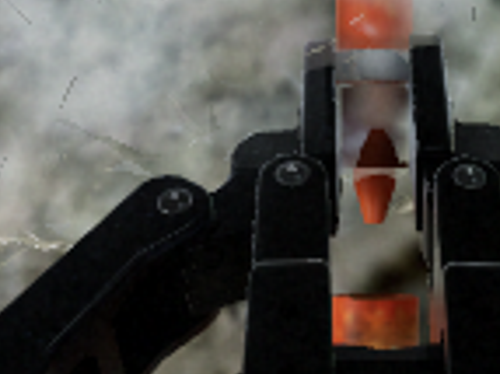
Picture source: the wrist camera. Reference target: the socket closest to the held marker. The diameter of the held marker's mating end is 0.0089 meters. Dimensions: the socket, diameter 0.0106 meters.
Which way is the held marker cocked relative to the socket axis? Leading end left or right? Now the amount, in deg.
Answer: 0°
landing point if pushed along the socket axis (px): (373, 299)
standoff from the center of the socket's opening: 15.2 mm
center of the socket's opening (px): (374, 296)
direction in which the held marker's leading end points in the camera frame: [0.00, 0.98, -0.18]

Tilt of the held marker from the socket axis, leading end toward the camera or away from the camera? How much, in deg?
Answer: 5° away
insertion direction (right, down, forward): [-0.01, 0.96, -0.27]
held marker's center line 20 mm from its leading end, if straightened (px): (375, 127)
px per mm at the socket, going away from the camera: 0.4
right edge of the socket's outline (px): (400, 296)
